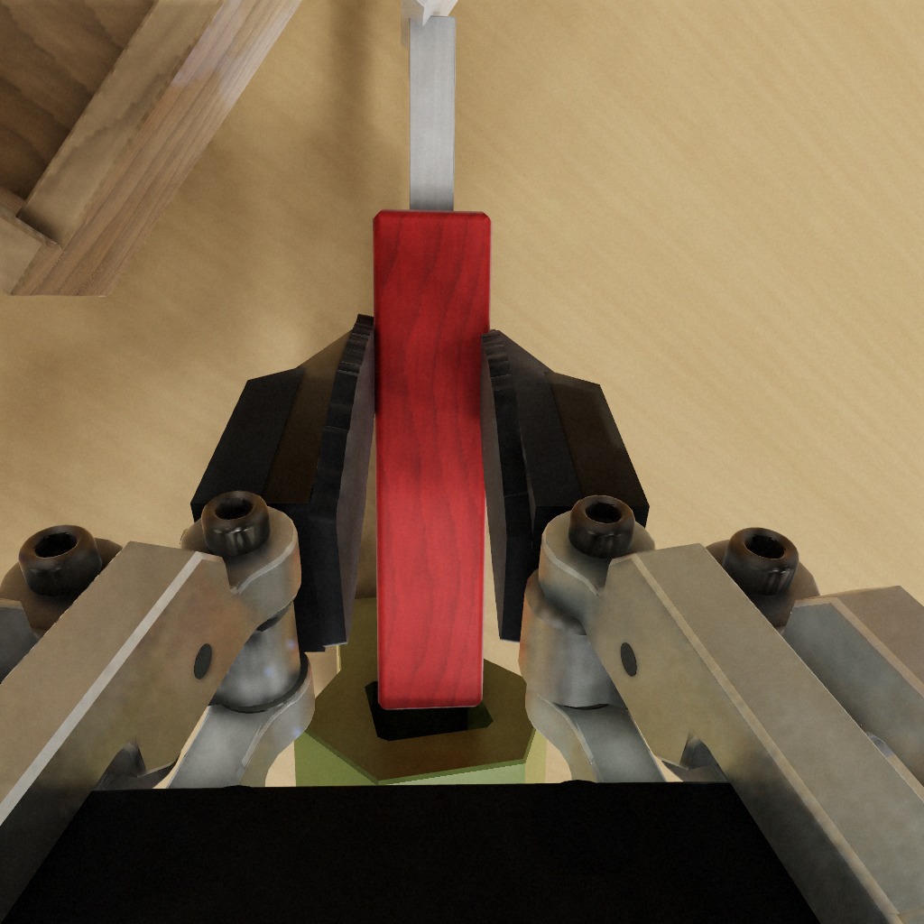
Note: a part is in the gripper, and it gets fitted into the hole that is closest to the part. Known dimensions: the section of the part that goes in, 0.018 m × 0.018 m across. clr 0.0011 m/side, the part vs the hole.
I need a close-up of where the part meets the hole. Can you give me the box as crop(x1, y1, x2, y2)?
crop(190, 260, 670, 740)
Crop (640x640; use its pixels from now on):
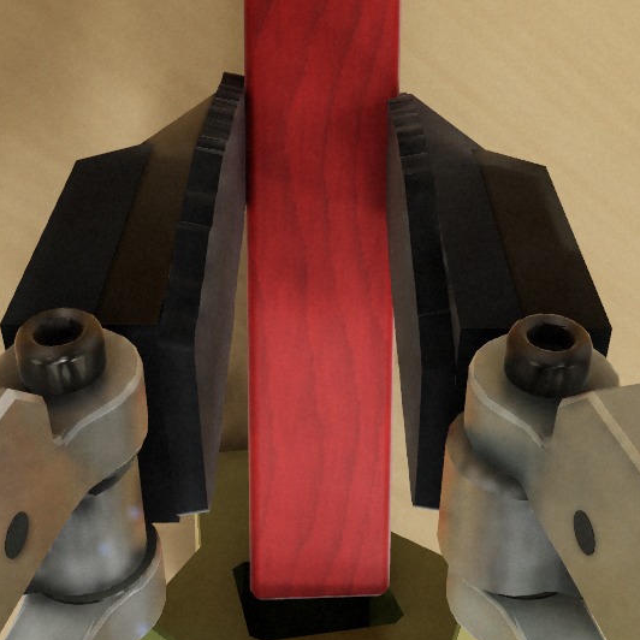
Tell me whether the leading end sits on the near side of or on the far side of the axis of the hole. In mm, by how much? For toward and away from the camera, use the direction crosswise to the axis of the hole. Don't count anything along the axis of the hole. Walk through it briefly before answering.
Leading end at (317, 569), hole at (314, 591)
Gap along the axis ≈ 2.2 mm
Pushed straight in, it lands at (317, 583)
Its miss has a component of 7.7 px to the far side
Scale that way ≈ 3.86 px/mm
Offset = 7.7 / 3.86 = 2.0 mm
Answer: far side, 2.0 mm
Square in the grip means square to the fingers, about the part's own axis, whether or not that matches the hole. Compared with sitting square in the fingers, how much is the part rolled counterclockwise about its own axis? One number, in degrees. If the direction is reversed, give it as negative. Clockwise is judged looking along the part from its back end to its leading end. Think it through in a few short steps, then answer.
Across its leading end, its midline runs from (251, 571) to (382, 566)
Square in the fingers, that would run from (251, 569) to (383, 568)
So it's rolled about 3° counterclockwise
Answer: 3
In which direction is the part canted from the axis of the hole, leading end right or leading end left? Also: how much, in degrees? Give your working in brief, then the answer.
Leading end at (317, 569)
50 mm back along its center line: (319, 206)
If it were straight, that would be at (317, 206)
The difference has a component of 1.8 px right
At about 7.93 px/mm, that's 1.8 / 7.93 = 0.2 mm
Its back end leans asin(0.2 / 50) = 0° that way
Answer: 0 degrees
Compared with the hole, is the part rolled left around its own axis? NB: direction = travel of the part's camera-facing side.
yes
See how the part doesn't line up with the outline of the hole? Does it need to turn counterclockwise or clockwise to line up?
counterclockwise
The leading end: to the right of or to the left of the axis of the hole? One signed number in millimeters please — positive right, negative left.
0.4
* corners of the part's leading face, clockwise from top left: (252, 540), (376, 536), (390, 601), (249, 606)
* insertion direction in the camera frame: [-0.01, 0.98, 0.21]
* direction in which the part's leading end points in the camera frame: [-0.01, 0.98, 0.21]
